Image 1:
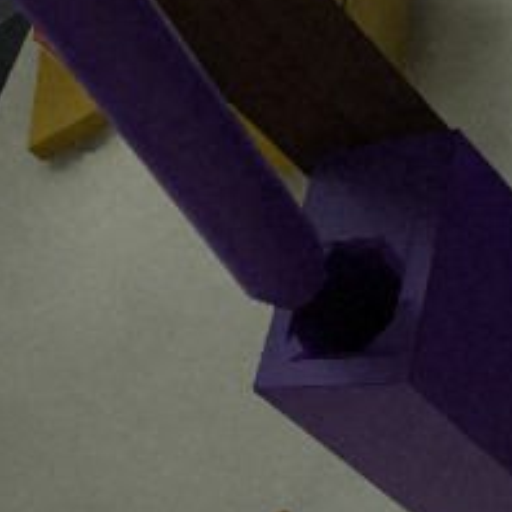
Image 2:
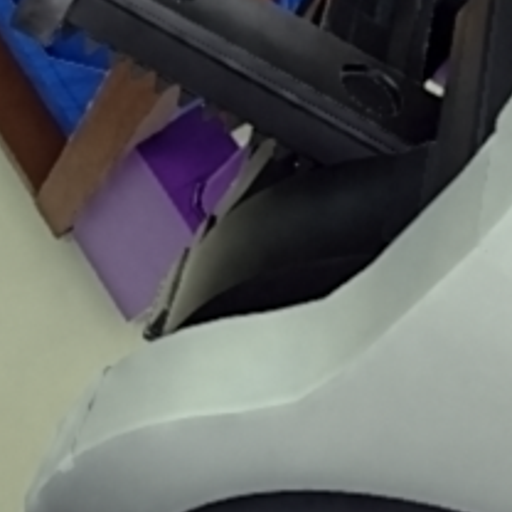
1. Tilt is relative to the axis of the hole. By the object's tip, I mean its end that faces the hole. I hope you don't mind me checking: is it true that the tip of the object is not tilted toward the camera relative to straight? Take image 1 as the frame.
Yes
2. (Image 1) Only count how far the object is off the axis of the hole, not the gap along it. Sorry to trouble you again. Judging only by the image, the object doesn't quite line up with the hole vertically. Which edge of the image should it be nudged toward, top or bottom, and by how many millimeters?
Top, 2.3 mm
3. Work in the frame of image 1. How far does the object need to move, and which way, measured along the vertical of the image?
2.3 mm toward the top
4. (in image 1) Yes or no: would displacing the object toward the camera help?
Yes
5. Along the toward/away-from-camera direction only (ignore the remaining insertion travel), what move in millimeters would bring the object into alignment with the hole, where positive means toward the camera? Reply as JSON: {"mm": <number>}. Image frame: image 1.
{"mm": 2.5}
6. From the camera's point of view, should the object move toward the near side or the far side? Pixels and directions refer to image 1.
Toward the near side.
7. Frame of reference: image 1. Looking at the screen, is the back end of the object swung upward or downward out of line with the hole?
upward
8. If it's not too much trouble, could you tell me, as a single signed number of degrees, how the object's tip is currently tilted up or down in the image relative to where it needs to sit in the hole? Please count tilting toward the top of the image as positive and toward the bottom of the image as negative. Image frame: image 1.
-8.0°
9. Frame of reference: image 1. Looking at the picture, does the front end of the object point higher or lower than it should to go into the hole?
lower
